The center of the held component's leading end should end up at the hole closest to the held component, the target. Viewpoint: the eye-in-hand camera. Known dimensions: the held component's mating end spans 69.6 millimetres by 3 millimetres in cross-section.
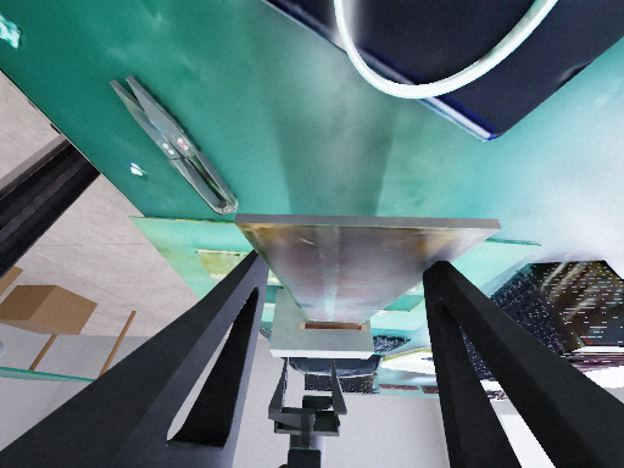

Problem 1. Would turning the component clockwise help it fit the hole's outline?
No.
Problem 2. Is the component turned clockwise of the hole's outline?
Yes.
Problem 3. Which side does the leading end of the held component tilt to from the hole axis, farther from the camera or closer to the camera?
farther
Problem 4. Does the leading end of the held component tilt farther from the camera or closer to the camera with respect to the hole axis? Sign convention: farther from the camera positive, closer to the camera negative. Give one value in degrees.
12
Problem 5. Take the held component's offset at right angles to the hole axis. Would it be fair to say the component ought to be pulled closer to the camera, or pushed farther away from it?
pulled
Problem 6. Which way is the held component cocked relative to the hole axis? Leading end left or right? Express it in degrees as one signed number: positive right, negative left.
0
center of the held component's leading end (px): [334, 320]
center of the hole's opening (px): [333, 326]
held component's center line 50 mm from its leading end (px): [335, 316]
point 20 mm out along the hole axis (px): [334, 321]
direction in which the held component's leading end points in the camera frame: [0.06, 0.44, 0.90]
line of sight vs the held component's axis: 6 degrees
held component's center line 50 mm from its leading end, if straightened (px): [338, 307]
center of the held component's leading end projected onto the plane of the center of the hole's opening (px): [334, 321]
